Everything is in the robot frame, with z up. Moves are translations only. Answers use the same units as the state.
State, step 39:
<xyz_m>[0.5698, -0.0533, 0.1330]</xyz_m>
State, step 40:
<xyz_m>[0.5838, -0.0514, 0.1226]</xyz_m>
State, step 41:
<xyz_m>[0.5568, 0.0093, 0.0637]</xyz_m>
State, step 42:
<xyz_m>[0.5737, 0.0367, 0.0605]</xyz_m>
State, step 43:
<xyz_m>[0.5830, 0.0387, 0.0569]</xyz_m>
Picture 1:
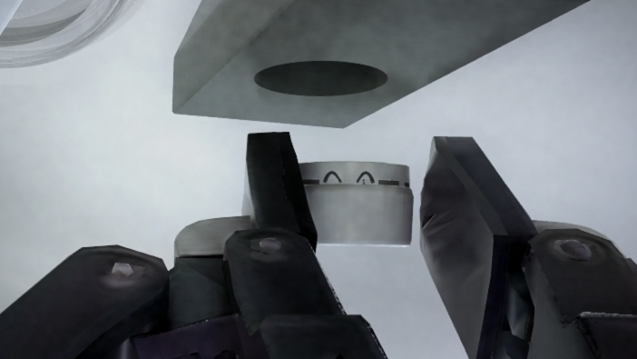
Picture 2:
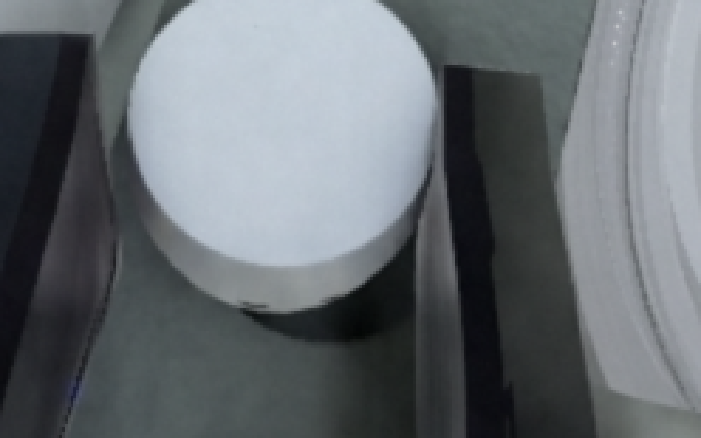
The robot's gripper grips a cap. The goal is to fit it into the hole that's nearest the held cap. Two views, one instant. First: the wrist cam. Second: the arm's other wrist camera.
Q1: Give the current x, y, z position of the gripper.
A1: [0.5830, 0.0387, 0.0569]
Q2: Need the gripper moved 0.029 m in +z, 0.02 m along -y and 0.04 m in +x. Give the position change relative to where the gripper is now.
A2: [0.0400, -0.0200, 0.0290]
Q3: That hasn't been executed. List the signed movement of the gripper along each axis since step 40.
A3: [-0.0008, 0.0901, -0.0657]
